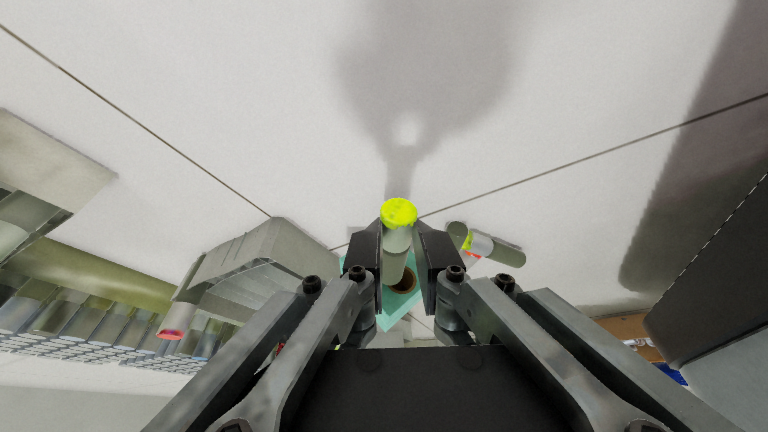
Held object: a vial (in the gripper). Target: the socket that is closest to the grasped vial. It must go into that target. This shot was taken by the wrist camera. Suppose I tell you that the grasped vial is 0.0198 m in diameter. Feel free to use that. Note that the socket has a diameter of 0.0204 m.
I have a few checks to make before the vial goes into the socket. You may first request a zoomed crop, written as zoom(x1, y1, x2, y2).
zoom(340, 200, 460, 320)
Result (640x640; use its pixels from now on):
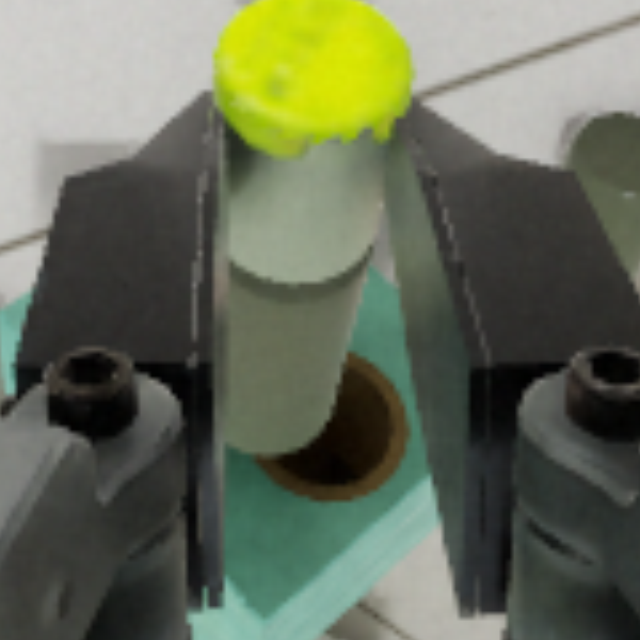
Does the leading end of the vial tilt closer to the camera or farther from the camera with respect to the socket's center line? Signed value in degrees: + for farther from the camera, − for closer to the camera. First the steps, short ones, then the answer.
If it were straight, the vial would be seen about 28° from end-on
It's seen about 24° from end-on
Its tail end leans 28 - 24 = 4° closer to the camera, so its leading end points farther from the camera
So: 4
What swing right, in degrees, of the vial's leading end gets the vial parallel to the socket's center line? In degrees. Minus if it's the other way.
-1
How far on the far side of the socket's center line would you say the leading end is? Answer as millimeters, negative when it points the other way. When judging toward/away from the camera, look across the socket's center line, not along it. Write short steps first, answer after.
Leading end at (264, 394), socket at (325, 421)
Gap along the axis ≈ 10.2 mm
Pushed straight in, it lands at (258, 426)
Its miss has a component of 22.7 px closer to the camera
Scale that way ≈ 6.07 px/mm
Offset = 22.7 / 6.07 = 3.7 mm
So: -3.7
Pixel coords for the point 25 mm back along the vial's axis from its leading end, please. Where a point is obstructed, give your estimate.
(276, 313)
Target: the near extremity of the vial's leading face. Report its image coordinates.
(248, 457)
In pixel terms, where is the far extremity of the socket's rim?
(338, 362)
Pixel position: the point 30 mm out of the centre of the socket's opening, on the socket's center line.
(354, 317)
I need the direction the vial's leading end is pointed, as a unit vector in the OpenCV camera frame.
[-0.04, 0.61, 0.79]
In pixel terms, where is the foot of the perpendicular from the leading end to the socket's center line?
(334, 388)
